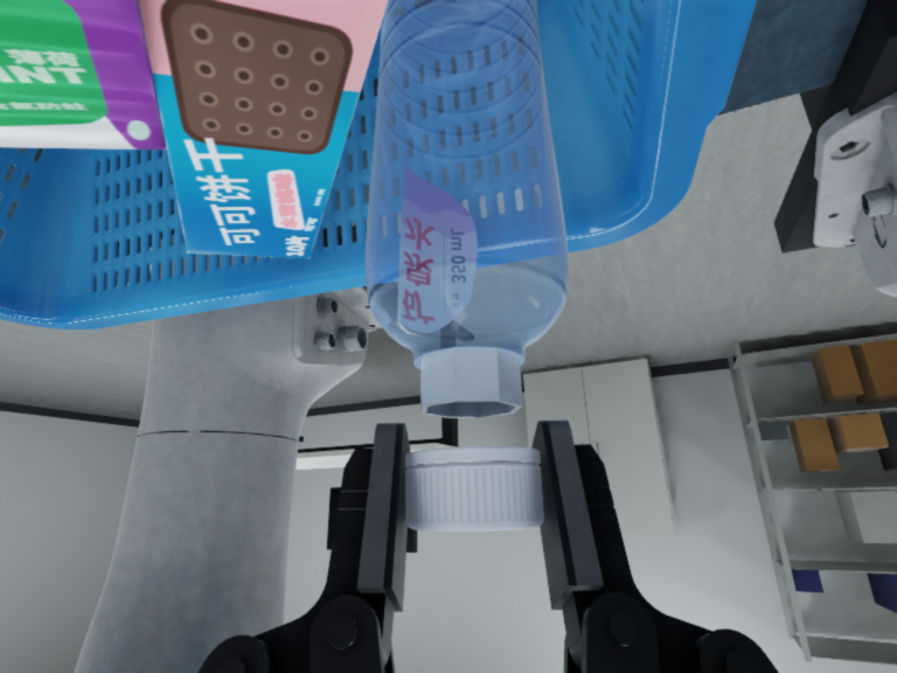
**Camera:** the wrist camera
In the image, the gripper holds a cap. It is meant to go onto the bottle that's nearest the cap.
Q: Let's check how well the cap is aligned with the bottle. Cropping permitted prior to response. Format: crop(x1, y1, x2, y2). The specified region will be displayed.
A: crop(350, 350, 590, 590)
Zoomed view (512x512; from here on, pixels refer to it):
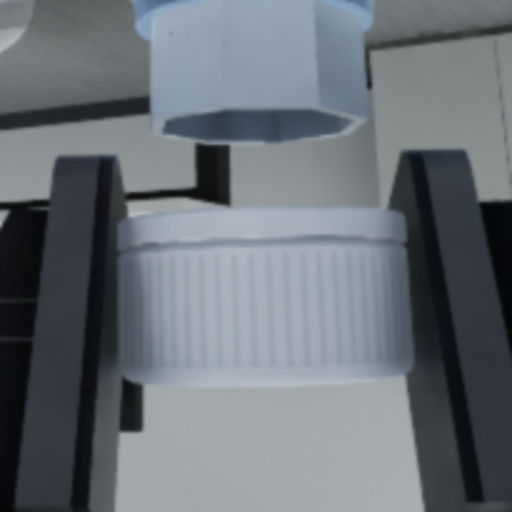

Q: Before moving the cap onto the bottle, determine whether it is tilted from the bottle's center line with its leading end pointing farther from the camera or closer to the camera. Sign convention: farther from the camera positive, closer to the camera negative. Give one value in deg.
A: 0

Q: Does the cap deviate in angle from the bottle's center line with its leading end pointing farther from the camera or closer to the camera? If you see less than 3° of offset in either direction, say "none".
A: none

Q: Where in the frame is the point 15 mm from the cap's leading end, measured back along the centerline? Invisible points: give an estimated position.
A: (265, 358)

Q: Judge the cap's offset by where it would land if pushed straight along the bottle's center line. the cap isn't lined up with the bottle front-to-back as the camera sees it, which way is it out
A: forward, toward the camera

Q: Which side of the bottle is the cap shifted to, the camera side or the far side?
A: The camera side, 4.0 mm.

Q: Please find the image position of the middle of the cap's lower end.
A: (260, 219)

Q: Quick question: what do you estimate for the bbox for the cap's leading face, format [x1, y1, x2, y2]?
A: [117, 204, 404, 231]

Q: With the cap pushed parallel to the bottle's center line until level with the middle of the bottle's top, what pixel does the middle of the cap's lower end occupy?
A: (256, 121)

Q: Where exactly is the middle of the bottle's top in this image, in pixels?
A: (257, 127)

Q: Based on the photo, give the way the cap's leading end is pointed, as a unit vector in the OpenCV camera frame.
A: [-0.02, -0.95, 0.32]

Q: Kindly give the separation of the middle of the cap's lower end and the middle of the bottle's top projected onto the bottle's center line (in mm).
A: 11.4 mm
